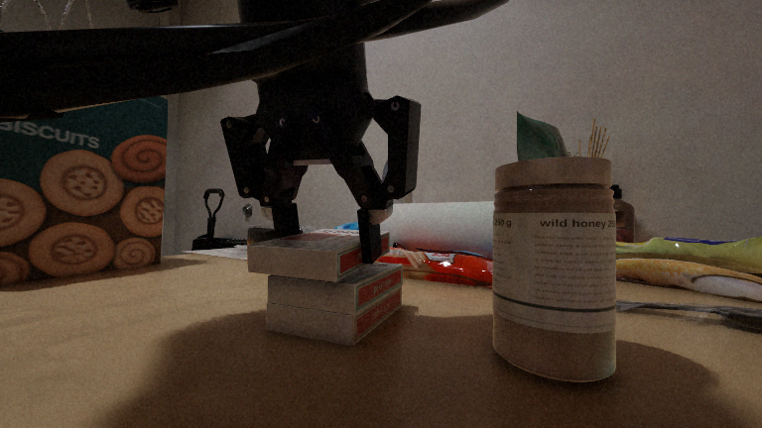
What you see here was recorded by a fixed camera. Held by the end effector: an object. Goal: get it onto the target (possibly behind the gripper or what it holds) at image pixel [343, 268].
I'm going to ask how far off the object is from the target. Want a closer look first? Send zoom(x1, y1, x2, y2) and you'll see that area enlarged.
zoom(130, 108, 450, 428)
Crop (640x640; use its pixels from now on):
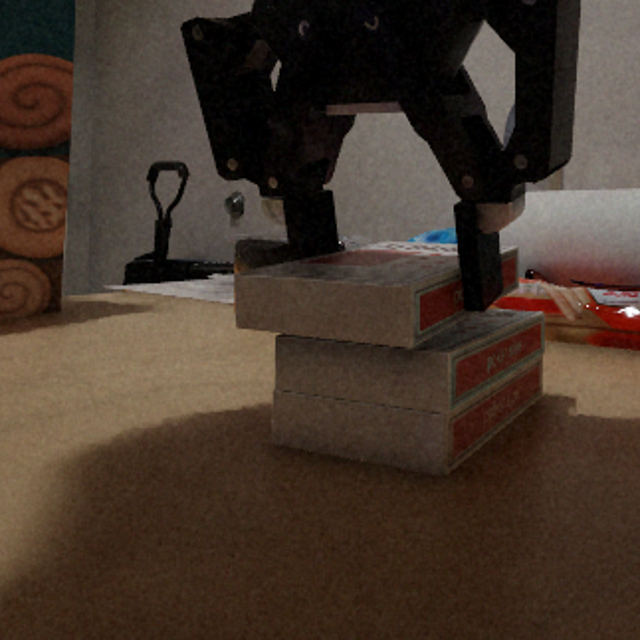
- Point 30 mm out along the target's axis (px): [428, 243]
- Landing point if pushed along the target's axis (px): [396, 323]
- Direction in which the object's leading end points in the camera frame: [0.01, 1.00, 0.07]
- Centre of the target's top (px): [427, 321]
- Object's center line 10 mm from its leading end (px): [395, 279]

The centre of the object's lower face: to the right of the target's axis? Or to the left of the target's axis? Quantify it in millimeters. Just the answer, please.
Left, 12 mm

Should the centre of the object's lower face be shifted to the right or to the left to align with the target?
Right
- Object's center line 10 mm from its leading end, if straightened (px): [396, 279]
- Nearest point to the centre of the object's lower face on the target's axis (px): [427, 304]
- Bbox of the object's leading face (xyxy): [235, 280, 519, 349]

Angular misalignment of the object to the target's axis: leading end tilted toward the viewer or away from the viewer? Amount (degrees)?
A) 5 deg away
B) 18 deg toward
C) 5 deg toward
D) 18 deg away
A

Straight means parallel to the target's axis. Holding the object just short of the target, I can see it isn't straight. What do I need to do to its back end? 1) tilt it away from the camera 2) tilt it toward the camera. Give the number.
1
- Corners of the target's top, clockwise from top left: [272, 334], [413, 302], [546, 311], [449, 352]

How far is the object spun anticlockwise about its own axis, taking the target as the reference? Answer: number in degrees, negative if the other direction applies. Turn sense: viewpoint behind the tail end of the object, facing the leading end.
+1
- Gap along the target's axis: 6 mm

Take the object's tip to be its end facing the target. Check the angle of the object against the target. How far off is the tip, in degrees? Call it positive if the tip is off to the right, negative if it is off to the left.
+2°

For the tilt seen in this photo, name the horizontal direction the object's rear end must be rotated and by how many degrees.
Right, 2°

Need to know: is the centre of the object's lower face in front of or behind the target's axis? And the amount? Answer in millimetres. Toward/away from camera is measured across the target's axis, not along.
Hard to tell from this view: probably between 8 mm in front and 11 mm behind. A closer look or another angle would help.
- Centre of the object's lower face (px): [396, 306]

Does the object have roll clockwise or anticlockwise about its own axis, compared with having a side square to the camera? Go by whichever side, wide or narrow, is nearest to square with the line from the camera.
Clockwise
